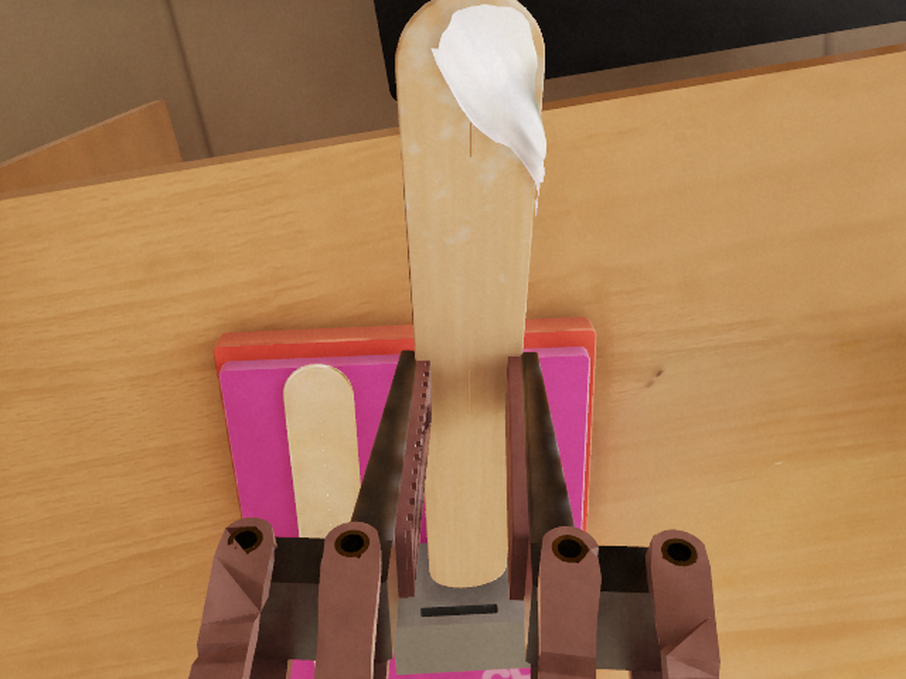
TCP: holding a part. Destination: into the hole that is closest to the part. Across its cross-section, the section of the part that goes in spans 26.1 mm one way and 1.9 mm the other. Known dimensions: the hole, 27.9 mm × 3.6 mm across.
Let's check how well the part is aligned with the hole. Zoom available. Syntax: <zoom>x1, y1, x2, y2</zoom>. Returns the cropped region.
<zoom>370, 370, 630, 630</zoom>
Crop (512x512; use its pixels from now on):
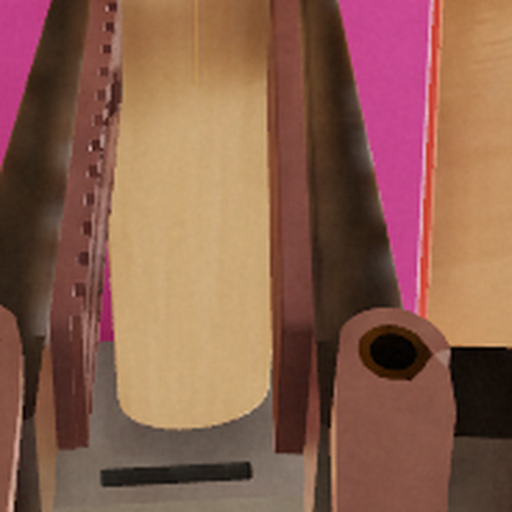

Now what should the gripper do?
Swing the part's back end 4° further from the camera, pivoting on its leading end. Turn it 2° clockwise, as seen from its back end. Move the part 3.0 mm to the left and 1.8 mm nearer to the camera. Then guide it straight in.

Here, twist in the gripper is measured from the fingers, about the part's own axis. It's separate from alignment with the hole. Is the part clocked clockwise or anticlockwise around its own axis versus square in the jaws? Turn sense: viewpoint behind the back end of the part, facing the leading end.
anticlockwise

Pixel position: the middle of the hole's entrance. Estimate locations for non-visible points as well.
x=176, y=474

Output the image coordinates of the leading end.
x=193, y=424

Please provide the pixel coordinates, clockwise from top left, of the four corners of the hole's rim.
x=99, y=469, x=251, y=461, x=253, y=479, x=100, y=487

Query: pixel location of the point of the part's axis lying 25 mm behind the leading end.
x=194, y=354

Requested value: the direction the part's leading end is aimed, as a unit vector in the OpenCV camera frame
[0.00, 0.69, 0.72]

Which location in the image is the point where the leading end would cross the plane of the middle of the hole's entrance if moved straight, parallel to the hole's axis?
x=192, y=465

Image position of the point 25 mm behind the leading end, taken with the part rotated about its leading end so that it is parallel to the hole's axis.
x=193, y=343
